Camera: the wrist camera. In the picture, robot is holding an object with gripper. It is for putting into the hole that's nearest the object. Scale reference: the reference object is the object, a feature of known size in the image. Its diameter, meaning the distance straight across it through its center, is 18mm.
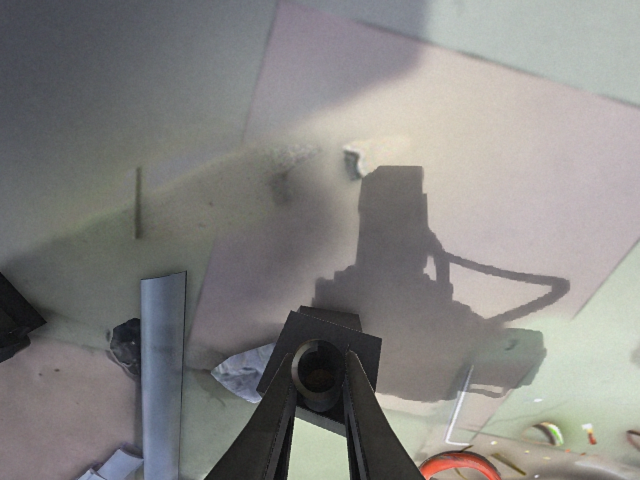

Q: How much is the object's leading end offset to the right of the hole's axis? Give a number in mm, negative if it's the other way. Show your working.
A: Leading end at [320, 386], hole at [314, 361]
Gap along the axis ≈ 1.7 mm
Pushed straight in, it lands at [320, 387]
Its miss has a component of 5.9 px to the right
Scale that way ≈ 2.14 px/mm
Offset = 5.9 / 2.14 = 2.8 mm
Answer: +2.8
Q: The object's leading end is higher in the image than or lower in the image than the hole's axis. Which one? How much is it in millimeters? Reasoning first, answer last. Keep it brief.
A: Leading end at [320, 386], hole at [314, 361]
Gap along the axis ≈ 1.7 mm
Pushed straight in, it lands at [320, 387]
Its miss has a component of 26.2 px toward the bottom of the picture
Scale that way ≈ 2.39 px/mm
Offset = 26.2 / 2.39 = 11.0 mm
Answer: 11.0 mm lower
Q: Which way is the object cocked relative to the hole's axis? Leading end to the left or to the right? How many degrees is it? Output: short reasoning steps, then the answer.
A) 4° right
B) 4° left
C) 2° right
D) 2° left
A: Leading end at [320, 386]
30 mm back along its center line: [318, 371]
If it were straight, that would be at [321, 366]
The difference has a component of 3.0 px to the left
At about 2.84 px/mm, that's 3.0 / 2.84 = 1.1 mm
Its back end leans asin(1.1 / 30) = 2° that way, so its leading end points to the right
Answer: C
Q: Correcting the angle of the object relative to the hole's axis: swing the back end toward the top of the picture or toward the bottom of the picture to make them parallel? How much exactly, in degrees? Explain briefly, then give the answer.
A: Leading end at [320, 386]
30 mm back along its center line: [318, 371]
If it were straight, that would be at [321, 366]
The difference has a component of 5.2 px toward the bottom of the picture
At about 3.13 px/mm, that's 5.2 / 3.13 = 1.7 mm
Its back end leans asin(1.7 / 30) = 3° that way, so its leading end points toward the top of the picture
Answer: 3° up
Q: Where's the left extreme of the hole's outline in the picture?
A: [294, 361]
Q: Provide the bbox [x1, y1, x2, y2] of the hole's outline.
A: [294, 341, 334, 384]
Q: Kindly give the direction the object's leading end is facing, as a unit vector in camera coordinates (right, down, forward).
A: [0.02, 0.65, 0.76]
